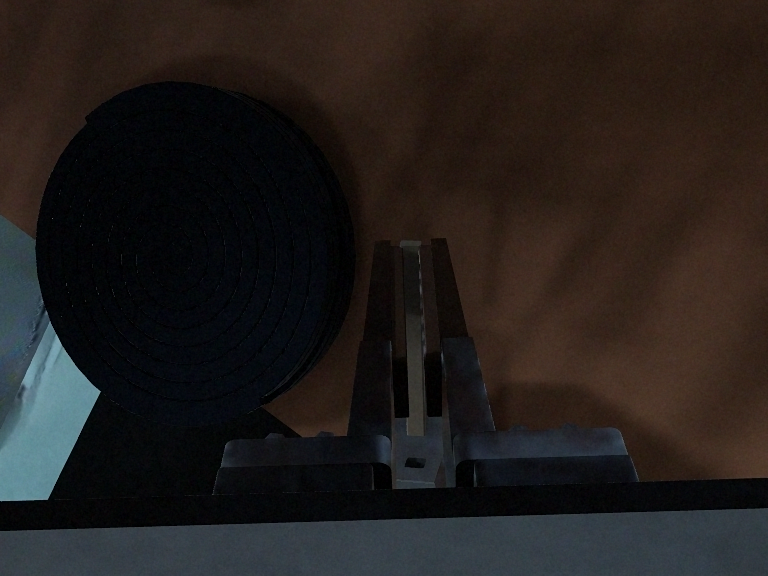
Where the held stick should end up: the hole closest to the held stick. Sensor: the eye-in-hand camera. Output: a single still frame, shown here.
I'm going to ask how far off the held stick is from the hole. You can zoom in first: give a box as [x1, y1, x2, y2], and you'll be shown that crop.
[330, 320, 490, 480]
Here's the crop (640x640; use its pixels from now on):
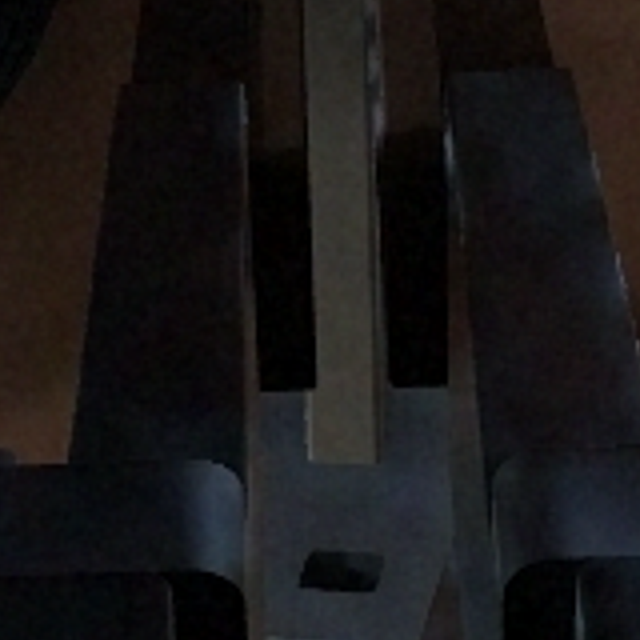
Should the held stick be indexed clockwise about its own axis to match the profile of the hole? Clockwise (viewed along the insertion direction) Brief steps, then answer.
Across its leading end, its midline runs from [309, 447] to [383, 451]
Matched to the hole, that would run from [311, 444] to [381, 455]
So it's rolled about 10° counterclockwise
Answer: Yes
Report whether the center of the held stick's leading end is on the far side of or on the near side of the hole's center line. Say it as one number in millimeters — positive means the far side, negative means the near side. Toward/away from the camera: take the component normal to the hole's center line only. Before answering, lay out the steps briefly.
Leading end at [346, 449], hole at [342, 571]
Gap along the axis ≈ 9.0 mm
Pushed straight in, it lands at [370, 545]
Its miss has a component of 18.5 px to the far side
Scale that way ≈ 10.2 px/mm
Offset = 18.5 / 10.2 = 1.8 mm
Answer: 1.8
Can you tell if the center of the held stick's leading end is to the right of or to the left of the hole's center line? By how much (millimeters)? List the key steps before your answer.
Leading end at [346, 449], hole at [342, 571]
Gap along the axis ≈ 9.0 mm
Pushed straight in, it lands at [370, 545]
Its miss has a component of 34.1 px right
Scale that way ≈ 14.49 px/mm
Offset = 34.1 / 14.49 = 2.4 mm
Answer: Right, 2.4 mm
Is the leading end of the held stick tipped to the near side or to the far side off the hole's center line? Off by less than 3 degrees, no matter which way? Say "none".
Near side
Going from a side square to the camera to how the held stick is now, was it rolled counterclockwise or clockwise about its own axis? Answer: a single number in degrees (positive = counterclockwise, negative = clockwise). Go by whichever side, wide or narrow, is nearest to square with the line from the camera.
-7
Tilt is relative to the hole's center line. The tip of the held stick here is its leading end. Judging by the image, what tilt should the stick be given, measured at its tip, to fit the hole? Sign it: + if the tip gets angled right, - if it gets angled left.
10°
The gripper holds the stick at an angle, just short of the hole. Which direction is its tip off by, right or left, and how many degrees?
Left, 10 degrees
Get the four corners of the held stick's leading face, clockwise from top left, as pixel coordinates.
[312, 434], [385, 438], [380, 465], [307, 461]
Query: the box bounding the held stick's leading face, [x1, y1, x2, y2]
[307, 434, 385, 465]
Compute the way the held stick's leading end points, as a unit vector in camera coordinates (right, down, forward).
[0.04, 0.89, 0.46]
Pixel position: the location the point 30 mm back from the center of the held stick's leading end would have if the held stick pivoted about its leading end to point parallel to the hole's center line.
[257, 101]
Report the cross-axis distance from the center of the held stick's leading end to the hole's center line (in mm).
3.0 mm
